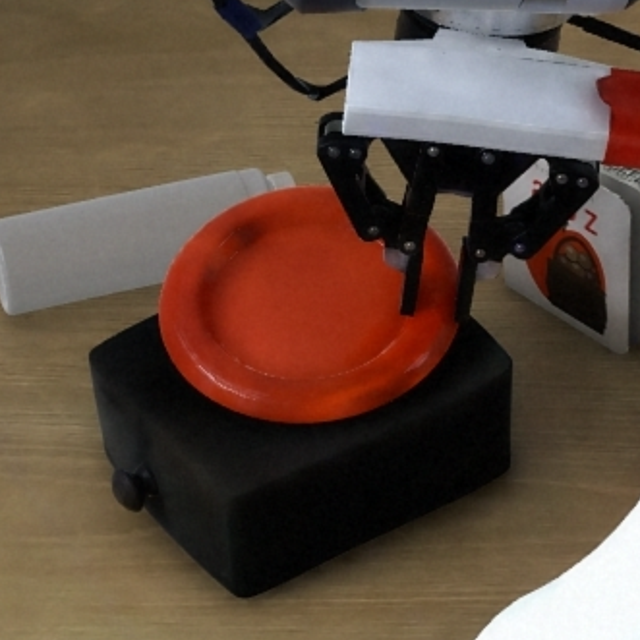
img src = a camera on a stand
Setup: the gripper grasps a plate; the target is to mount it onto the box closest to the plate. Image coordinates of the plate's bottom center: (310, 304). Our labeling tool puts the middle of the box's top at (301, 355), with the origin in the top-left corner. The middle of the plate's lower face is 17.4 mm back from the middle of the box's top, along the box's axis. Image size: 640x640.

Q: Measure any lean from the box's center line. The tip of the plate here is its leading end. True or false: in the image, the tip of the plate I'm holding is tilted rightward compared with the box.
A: True

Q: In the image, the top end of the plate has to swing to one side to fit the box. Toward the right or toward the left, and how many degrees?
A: Toward the right, 2°

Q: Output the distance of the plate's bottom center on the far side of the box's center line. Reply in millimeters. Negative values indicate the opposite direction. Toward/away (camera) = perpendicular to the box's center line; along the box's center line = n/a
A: +17.4

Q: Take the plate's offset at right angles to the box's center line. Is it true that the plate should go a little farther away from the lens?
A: No

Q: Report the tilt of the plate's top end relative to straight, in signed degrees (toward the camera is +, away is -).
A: +12°

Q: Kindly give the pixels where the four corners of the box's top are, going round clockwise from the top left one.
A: (77, 345), (368, 221), (528, 365), (227, 503)

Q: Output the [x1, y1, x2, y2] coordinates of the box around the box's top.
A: [77, 221, 528, 503]

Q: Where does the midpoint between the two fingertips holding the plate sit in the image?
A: (434, 308)

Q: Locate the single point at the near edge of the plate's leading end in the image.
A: (319, 424)

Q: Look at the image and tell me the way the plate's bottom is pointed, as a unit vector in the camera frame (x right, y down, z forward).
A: [0.07, 0.60, 0.80]

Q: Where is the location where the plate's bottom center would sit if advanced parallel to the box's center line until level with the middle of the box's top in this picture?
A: (312, 332)

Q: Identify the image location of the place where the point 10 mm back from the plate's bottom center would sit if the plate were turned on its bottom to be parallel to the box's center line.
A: (309, 288)
